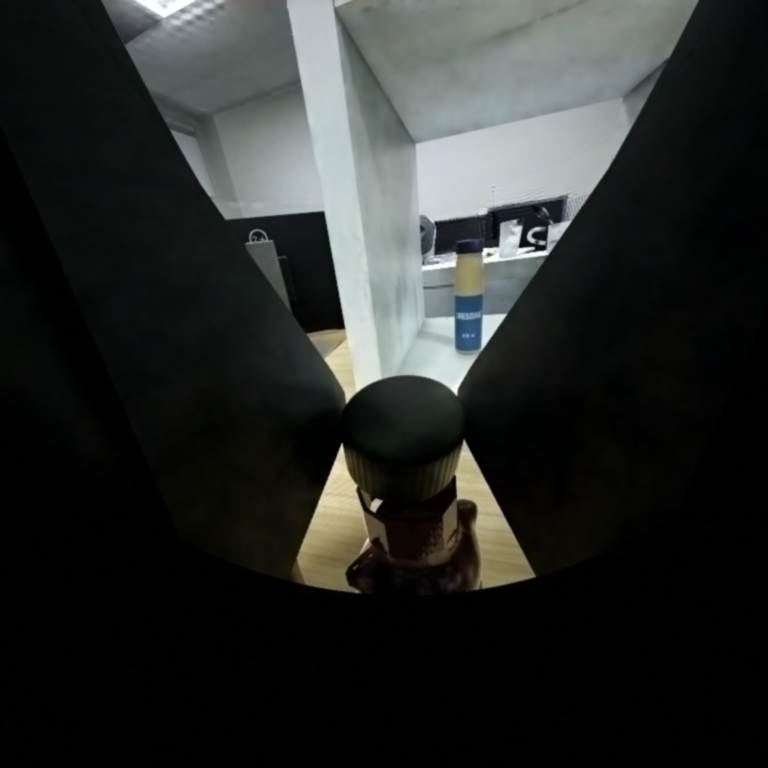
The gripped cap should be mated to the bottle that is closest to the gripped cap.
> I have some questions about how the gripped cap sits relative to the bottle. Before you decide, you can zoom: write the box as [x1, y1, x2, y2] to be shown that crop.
[300, 370, 510, 580]
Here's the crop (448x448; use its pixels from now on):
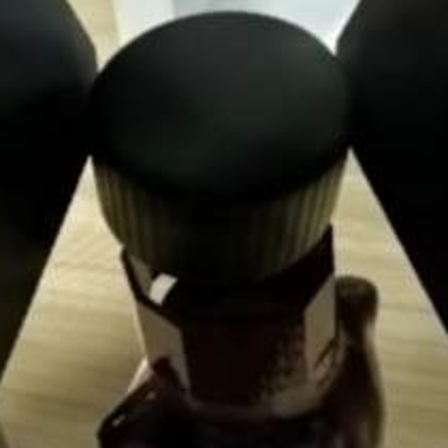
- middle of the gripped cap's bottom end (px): (217, 170)
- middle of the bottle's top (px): (225, 240)
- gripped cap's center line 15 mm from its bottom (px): (216, 109)
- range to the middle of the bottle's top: 10.3 cm
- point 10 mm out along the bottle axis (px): (220, 191)
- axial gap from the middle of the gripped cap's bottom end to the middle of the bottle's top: 9.3 mm
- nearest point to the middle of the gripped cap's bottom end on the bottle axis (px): (220, 195)
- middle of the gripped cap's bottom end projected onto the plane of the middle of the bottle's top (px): (222, 214)
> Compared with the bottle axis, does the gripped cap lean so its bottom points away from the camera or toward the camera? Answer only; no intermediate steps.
away
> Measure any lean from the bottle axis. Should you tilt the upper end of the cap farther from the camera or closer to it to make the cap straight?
farther
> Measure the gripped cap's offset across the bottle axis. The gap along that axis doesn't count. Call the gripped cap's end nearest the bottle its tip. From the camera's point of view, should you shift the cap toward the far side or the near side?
The near side
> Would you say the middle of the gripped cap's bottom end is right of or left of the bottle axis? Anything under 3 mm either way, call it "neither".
neither
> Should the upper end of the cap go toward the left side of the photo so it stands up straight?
Yes
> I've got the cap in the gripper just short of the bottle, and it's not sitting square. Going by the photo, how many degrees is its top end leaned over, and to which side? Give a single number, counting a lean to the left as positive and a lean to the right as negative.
-3°
